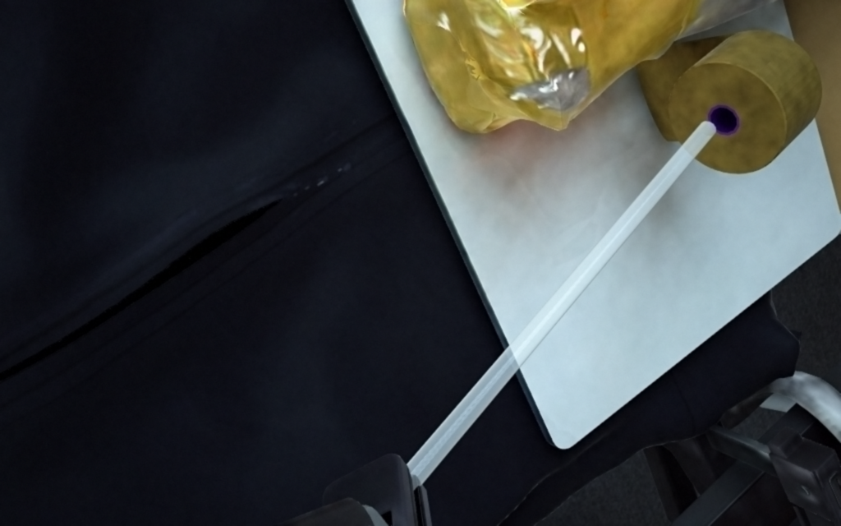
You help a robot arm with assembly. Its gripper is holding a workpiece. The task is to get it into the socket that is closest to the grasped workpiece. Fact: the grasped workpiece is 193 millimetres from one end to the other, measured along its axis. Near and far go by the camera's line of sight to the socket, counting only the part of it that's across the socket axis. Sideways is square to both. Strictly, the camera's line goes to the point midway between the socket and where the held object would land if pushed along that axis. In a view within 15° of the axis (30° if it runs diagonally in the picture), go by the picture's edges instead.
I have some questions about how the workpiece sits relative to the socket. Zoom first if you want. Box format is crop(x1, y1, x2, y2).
crop(640, 90, 770, 220)
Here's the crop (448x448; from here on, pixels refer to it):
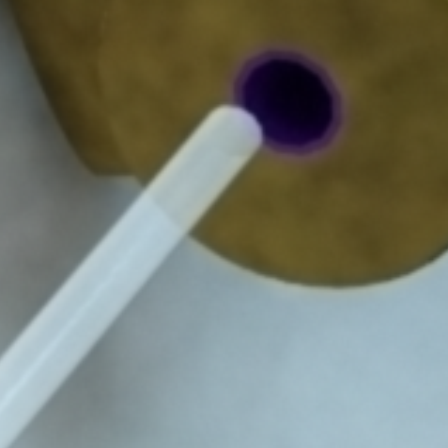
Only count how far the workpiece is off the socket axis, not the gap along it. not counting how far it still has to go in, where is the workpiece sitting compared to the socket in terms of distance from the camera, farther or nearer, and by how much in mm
farther, 2.0 mm
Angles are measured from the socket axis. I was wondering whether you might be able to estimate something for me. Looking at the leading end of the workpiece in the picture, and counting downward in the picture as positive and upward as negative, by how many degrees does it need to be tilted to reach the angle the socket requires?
+6°
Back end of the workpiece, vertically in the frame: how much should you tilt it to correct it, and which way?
6°, up
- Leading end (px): [233, 131]
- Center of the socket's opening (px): [287, 103]
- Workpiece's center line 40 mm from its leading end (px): [41, 360]
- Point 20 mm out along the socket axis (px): [182, 197]
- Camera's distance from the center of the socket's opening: 28.2 cm
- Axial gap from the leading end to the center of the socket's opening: 6.1 mm
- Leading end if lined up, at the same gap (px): [256, 131]
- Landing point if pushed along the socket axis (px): [264, 103]
